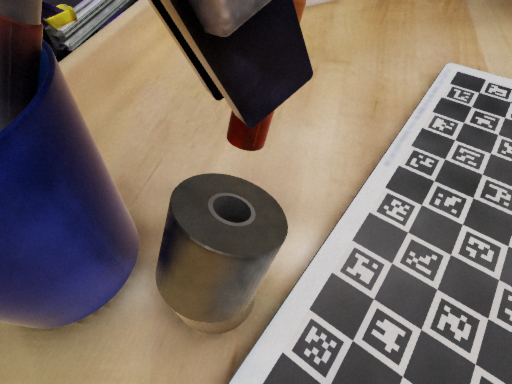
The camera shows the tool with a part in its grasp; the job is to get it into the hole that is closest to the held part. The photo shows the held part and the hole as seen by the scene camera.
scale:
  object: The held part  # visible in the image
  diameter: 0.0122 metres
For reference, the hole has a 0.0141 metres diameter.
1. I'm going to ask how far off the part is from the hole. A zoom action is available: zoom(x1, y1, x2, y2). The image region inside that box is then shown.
zoom(150, 80, 320, 250)
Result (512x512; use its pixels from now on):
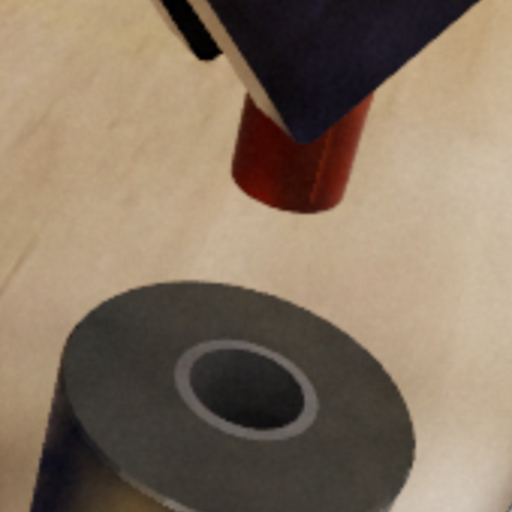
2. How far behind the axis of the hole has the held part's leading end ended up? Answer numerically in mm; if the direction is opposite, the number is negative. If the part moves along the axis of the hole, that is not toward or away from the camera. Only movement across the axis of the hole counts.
2.9
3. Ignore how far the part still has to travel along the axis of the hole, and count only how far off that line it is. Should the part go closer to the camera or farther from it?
Closer
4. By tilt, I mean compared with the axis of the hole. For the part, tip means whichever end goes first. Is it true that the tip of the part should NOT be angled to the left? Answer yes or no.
no
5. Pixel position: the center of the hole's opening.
(247, 387)
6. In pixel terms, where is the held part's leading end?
(286, 186)
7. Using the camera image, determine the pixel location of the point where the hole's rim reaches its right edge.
(304, 406)
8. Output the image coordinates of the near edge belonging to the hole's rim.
(235, 425)
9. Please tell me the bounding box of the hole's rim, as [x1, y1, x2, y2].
[189, 348, 304, 429]
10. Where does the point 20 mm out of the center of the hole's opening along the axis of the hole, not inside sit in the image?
(299, 246)
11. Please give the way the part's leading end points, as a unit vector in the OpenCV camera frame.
[-0.24, 0.78, 0.58]
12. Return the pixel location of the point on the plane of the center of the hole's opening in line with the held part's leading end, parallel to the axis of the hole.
(225, 363)
